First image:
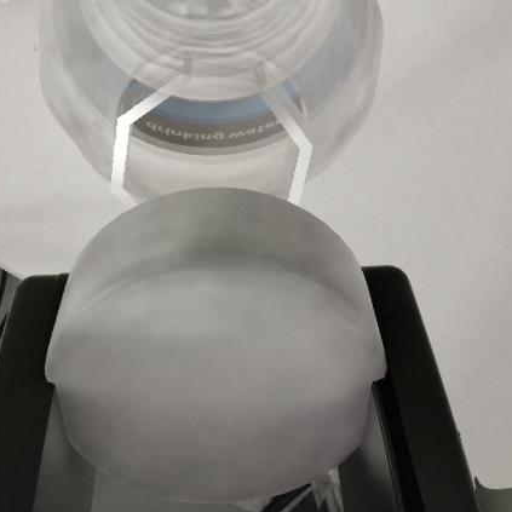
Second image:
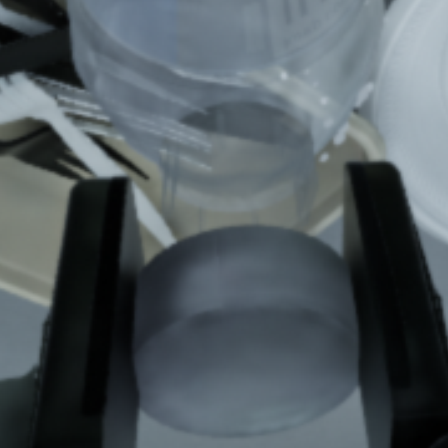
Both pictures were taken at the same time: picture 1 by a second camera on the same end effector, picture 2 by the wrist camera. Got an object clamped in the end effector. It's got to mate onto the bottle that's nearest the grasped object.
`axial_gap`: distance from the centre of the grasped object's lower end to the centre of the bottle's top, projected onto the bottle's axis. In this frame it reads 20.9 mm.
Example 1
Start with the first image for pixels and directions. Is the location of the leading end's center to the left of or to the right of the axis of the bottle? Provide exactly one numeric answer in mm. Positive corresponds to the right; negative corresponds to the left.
0.5
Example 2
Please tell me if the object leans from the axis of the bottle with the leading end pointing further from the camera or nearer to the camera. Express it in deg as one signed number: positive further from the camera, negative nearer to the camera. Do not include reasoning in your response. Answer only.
0
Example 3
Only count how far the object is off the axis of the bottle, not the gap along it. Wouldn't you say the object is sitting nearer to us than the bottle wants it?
No
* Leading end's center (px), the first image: (216, 316)
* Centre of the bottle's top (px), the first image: (211, 168)
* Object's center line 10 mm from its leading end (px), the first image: (215, 387)
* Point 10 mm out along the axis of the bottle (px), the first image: (211, 212)
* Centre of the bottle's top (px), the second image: (239, 201)
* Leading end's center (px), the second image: (242, 295)
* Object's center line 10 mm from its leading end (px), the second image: (247, 363)
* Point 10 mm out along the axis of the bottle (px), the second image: (242, 254)
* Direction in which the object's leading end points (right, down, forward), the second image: [-0.11, -0.63, 0.77]
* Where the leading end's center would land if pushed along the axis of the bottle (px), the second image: (235, 177)
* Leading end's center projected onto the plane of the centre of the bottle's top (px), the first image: (215, 207)
